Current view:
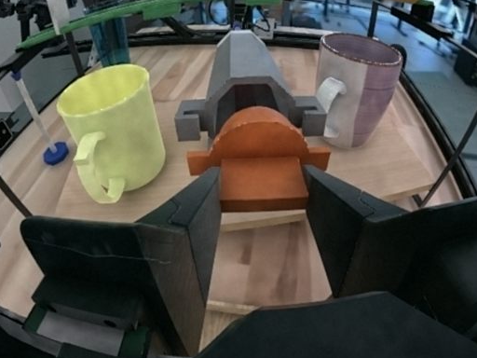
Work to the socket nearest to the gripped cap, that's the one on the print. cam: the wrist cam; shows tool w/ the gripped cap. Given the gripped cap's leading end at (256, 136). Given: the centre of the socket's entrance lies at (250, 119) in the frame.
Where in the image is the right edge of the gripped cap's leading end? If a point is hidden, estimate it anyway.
(291, 132)
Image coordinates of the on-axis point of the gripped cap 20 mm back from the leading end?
(259, 162)
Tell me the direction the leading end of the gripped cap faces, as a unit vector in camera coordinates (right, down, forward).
[0.00, -0.60, 0.80]
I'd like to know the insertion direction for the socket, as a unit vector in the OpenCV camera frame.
[-0.01, -0.56, 0.83]
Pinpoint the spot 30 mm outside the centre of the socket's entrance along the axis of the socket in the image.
(255, 151)
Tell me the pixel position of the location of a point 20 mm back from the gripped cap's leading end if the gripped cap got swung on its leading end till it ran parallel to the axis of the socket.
(260, 160)
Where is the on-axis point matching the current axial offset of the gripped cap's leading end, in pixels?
(252, 127)
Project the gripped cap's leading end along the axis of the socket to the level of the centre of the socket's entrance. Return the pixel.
(255, 127)
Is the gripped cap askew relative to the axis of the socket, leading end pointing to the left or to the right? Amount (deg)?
1° right
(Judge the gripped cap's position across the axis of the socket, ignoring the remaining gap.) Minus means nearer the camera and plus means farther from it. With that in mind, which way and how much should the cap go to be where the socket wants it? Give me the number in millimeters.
-5.7 mm
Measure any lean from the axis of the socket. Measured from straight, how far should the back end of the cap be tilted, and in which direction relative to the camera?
3°, toward the camera
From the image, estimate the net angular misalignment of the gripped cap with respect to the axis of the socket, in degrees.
3
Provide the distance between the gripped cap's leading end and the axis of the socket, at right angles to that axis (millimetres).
5.9
